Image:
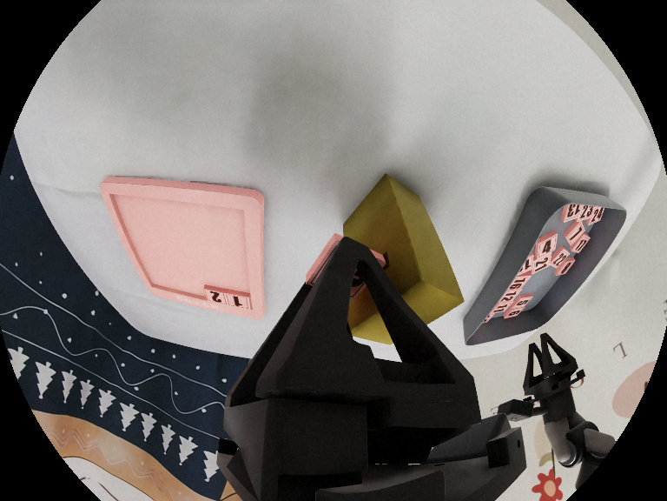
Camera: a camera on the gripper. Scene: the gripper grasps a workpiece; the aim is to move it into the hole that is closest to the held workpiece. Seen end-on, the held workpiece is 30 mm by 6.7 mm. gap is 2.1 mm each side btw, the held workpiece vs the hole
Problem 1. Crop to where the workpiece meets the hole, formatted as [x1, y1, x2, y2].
[300, 210, 440, 350]
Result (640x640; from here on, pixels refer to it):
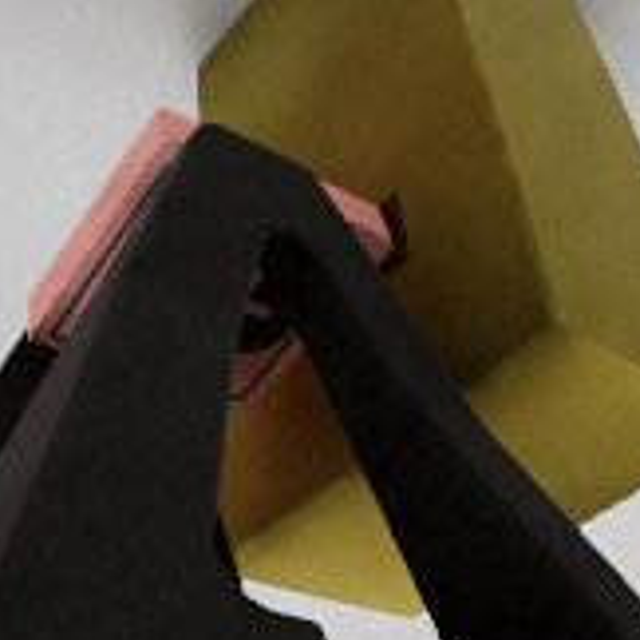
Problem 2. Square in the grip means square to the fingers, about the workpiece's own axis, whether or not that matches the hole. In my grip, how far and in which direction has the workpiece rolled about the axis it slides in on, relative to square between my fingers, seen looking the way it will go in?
11° counterclockwise
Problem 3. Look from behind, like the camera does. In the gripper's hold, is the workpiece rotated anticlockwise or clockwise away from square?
It's rotated anticlockwise by 11 degrees.
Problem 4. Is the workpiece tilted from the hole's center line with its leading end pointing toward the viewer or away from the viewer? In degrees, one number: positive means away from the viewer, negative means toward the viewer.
1
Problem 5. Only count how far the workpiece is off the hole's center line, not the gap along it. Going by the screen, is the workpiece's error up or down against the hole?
The error is down on the screen.
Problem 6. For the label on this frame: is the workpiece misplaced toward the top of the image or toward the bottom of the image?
Bottom
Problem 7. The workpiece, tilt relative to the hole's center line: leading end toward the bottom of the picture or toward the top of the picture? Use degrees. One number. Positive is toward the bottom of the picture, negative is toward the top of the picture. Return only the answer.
-1
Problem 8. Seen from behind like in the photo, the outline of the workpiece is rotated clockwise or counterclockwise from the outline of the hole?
counterclockwise
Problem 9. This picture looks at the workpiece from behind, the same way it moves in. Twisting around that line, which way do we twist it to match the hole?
Clockwise.
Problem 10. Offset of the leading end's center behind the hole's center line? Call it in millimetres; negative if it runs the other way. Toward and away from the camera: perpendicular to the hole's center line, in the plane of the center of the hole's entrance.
-5.8
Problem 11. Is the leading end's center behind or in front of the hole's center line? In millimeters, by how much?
5.8 mm in front
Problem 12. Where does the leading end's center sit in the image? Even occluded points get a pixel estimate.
(311, 316)
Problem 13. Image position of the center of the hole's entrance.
(312, 303)
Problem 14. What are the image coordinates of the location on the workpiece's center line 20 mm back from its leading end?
(168, 259)
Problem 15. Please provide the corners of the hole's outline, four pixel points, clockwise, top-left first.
(232, 339), (396, 189), (410, 258), (235, 406)
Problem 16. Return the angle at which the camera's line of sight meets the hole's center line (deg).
58
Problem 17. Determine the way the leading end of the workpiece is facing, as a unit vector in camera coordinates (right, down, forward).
[0.85, 0.36, 0.38]
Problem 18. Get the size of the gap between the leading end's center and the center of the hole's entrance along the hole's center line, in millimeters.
3.1
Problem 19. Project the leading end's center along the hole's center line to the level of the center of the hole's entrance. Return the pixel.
(331, 324)
